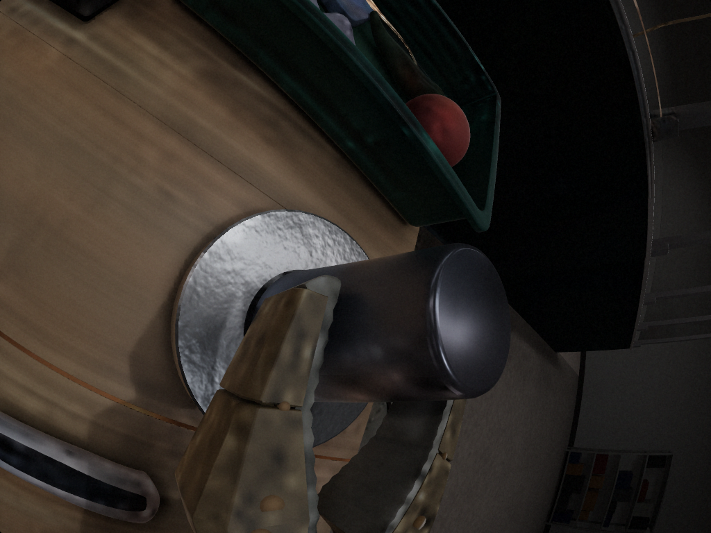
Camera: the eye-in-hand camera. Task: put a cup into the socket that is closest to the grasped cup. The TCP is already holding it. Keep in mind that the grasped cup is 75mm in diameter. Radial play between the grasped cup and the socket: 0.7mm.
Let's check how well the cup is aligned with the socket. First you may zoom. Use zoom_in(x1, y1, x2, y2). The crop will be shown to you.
zoom_in(220, 113, 640, 533)
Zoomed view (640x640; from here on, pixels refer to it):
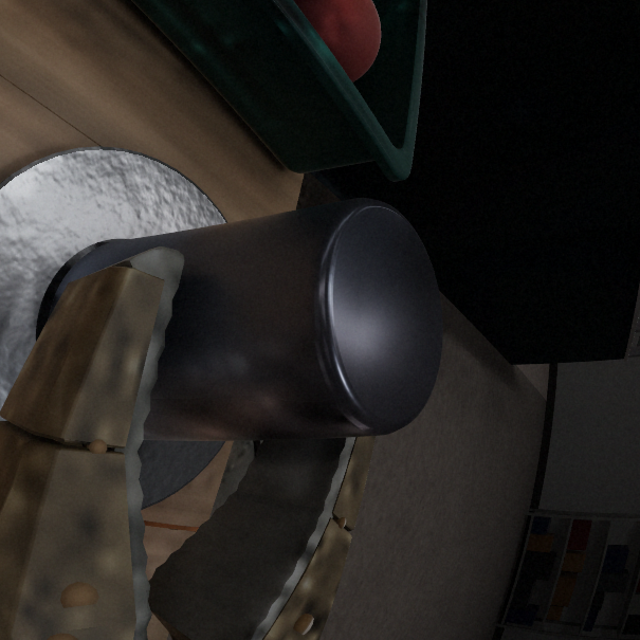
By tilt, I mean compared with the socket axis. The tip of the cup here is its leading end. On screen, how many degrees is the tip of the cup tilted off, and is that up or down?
5°, down
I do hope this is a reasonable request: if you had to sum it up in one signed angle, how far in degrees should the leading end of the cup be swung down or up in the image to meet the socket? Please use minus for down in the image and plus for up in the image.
+5°
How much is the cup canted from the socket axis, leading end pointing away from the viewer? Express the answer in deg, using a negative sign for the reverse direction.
+5
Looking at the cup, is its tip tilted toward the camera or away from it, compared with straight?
away
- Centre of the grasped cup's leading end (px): (143, 339)
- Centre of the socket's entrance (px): (128, 336)
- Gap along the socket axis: 10.9 mm
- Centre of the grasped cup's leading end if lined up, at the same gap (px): (143, 338)
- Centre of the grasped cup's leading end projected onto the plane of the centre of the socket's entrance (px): (127, 337)
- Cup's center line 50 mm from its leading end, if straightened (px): (241, 349)
